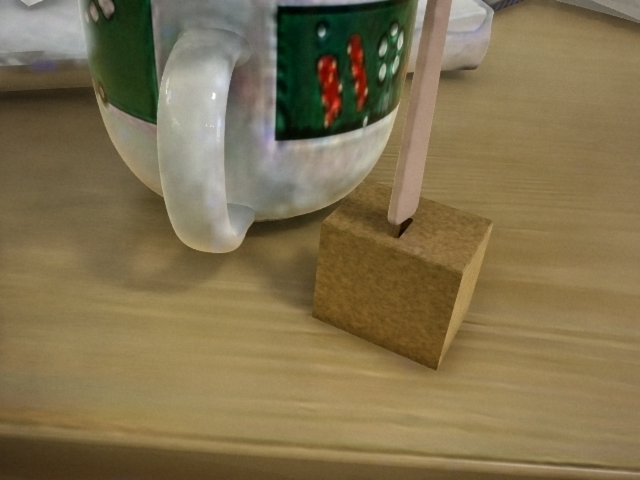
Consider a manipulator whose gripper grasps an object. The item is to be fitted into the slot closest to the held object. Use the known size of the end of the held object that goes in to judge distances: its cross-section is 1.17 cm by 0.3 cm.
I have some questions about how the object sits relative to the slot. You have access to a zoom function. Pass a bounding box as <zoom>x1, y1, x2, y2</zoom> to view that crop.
<zoom>310, 40, 520, 250</zoom>
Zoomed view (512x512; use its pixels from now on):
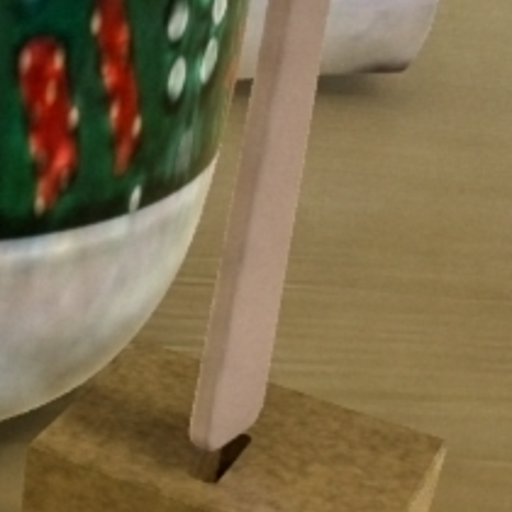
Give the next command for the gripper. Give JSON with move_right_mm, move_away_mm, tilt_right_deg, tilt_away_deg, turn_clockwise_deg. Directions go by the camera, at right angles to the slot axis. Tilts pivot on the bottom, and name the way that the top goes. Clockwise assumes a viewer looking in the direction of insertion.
{"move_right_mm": 0.1, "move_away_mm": 0.0, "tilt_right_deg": 1, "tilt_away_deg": 1, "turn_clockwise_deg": -12}
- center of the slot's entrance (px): (220, 455)
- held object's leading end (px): (223, 436)
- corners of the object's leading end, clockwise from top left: (185, 449), (238, 413), (259, 423), (207, 460)
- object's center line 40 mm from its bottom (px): (282, 100)
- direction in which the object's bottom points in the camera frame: [-0.07, 0.81, 0.58]
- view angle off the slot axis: 58°
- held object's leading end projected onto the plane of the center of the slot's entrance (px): (219, 455)
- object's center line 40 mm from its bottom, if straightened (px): (287, 98)
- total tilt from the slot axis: 1°
